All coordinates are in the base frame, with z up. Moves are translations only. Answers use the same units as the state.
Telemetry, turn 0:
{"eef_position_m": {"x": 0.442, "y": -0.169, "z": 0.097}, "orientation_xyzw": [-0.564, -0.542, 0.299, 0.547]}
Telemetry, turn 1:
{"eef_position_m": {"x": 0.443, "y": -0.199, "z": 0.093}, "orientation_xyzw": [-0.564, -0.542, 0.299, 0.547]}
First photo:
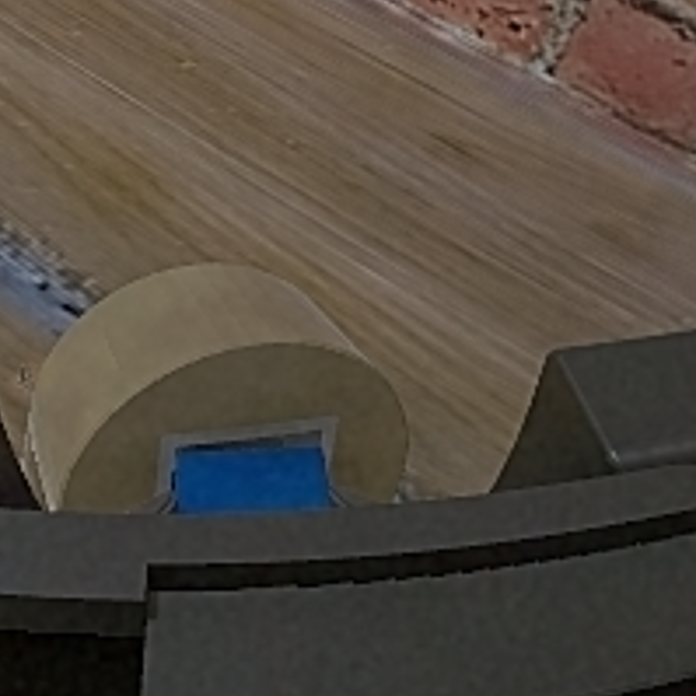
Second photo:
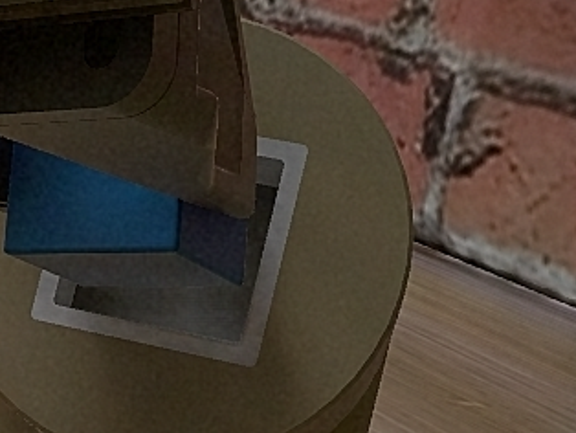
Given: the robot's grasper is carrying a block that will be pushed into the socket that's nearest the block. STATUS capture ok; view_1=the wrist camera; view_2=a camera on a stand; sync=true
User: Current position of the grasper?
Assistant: {"x": 0.443, "y": -0.199, "z": 0.093}
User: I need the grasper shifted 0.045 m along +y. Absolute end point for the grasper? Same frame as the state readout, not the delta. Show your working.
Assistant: Now at {"x": 0.443, "y": -0.199, "z": 0.093}
Move by {"x": 0.000, "y": 0.045, "z": 0.000}
x: 0.443 + 0.000 = 0.443
y: -0.199 + 0.045 = -0.154
z: 0.093 + 0.000 = 0.093
Answer: {"x": 0.443, "y": -0.154, "z": 0.093}
